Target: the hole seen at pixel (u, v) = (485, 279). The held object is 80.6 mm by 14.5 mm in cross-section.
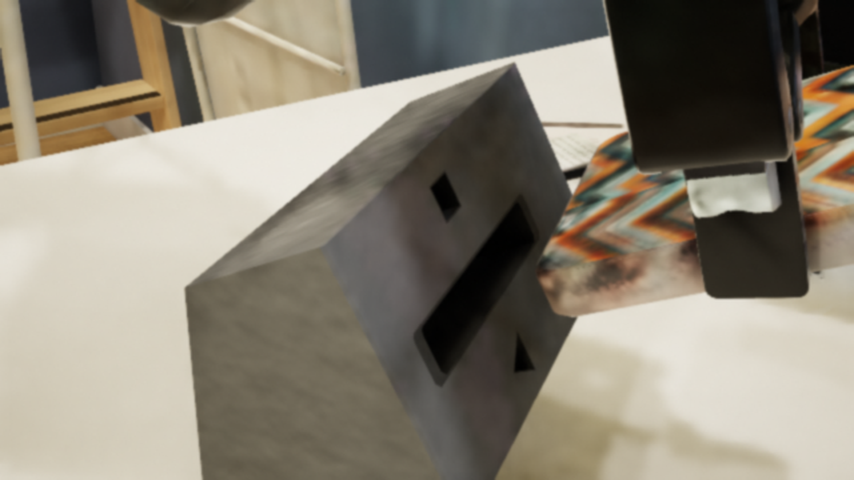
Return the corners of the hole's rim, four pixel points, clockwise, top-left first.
(517, 200), (535, 240), (444, 378), (420, 329)
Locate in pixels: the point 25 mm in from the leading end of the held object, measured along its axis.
(660, 201)
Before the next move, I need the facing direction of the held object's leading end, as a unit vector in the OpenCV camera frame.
[-0.82, 0.21, 0.53]
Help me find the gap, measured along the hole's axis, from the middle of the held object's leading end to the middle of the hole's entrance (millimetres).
30 mm
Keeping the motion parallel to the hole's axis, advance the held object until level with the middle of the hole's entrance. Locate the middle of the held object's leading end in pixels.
(487, 245)
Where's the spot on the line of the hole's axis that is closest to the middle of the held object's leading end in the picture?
(576, 256)
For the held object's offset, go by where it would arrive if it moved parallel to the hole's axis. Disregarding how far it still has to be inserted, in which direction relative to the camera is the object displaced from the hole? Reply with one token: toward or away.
away
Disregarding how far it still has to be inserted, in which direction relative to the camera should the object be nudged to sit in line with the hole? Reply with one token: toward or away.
toward
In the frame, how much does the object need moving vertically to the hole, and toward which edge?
10 mm, toward the bottom edge
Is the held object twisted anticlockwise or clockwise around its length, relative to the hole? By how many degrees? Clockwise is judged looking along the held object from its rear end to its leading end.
Anticlockwise, 5°
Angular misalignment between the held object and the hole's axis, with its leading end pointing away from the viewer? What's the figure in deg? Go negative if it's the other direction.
1
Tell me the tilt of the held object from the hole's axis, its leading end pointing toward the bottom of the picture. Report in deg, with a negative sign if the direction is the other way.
-1
